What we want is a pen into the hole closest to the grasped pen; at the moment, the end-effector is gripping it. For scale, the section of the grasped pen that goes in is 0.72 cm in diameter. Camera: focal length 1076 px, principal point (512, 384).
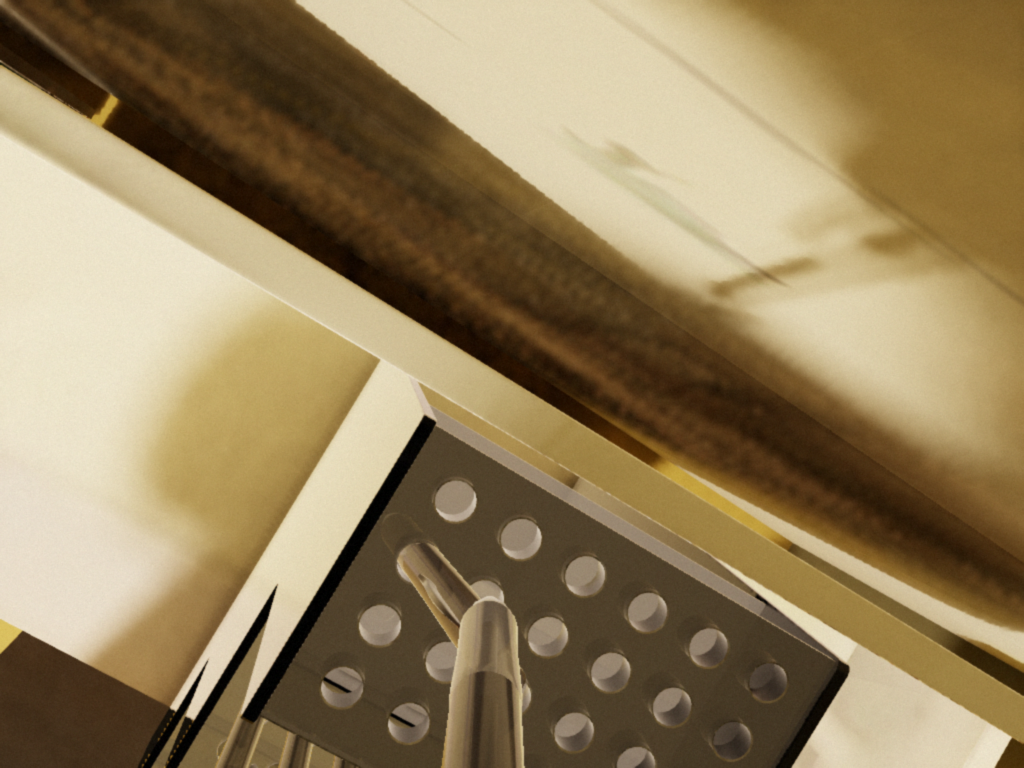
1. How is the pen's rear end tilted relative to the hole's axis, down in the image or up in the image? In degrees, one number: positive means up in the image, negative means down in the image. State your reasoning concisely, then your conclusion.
Leading end at (489, 603)
50 mm back along its center line: (486, 693)
If it were straight, that would be at (530, 697)
The difference has a component of 5.3 px up in the image
At about 6.38 px/mm, that's 5.3 / 6.38 = 0.8 mm
Its rear end leans asin(0.8 / 50) = 1° that way, so its leading end points down in the image
Answer: 1
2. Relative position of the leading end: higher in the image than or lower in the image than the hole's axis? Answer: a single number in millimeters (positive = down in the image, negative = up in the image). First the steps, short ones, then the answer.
Leading end at (489, 603), hole at (455, 501)
Gap along the axis ≈ 71.0 mm
Pushed straight in, it lands at (455, 526)
Its miss has a component of 25.3 px down in the image
Scale that way ≈ 3.75 px/mm
Offset = 25.3 / 3.75 = 6.7 mm
Answer: 6.7
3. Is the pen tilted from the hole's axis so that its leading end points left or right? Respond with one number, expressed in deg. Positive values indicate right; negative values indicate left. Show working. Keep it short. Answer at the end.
Leading end at (489, 603)
50 mm back along its center line: (486, 693)
If it were straight, that would be at (530, 697)
The difference has a component of 44.4 px left
At about 6.51 px/mm, that's 44.4 / 6.51 = 6.8 mm
Its rear end leans asin(6.8 / 50) = 8° that way, so its leading end points right
Answer: 8
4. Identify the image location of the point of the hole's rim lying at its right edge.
(476, 500)
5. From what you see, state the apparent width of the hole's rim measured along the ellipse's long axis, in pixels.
42 px
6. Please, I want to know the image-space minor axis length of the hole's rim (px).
40 px
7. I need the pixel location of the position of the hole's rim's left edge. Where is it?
(434, 501)
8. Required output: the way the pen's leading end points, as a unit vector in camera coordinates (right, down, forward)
[-0.01, -0.07, 1.00]
